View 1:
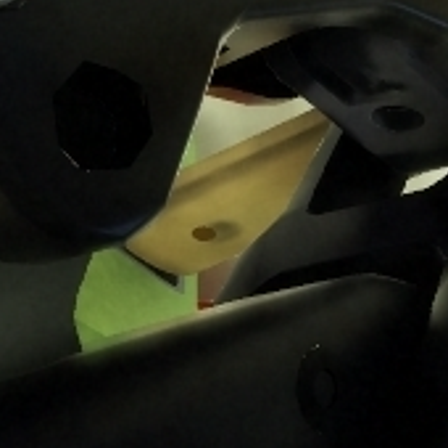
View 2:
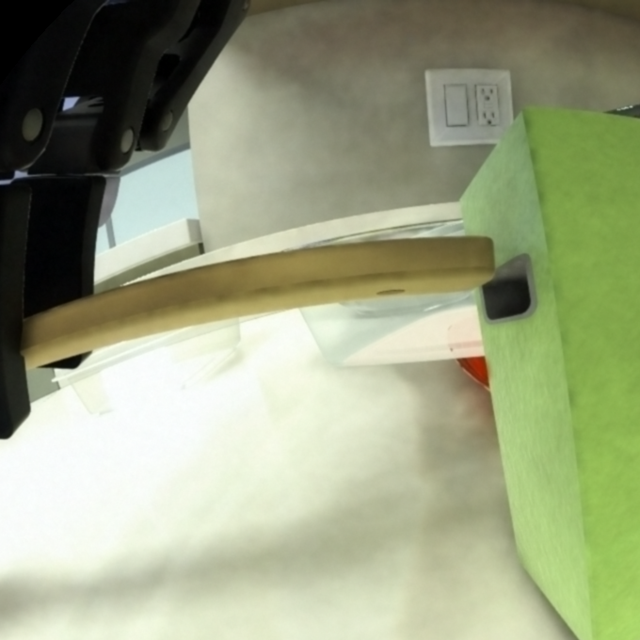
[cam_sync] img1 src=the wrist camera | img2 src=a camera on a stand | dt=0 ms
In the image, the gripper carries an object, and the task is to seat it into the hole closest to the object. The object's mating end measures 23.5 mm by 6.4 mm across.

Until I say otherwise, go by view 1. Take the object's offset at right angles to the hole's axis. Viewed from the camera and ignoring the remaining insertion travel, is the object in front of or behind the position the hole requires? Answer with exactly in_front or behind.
in_front
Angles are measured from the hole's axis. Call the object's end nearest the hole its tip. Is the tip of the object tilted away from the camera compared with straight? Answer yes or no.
yes
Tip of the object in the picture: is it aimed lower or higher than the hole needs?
higher
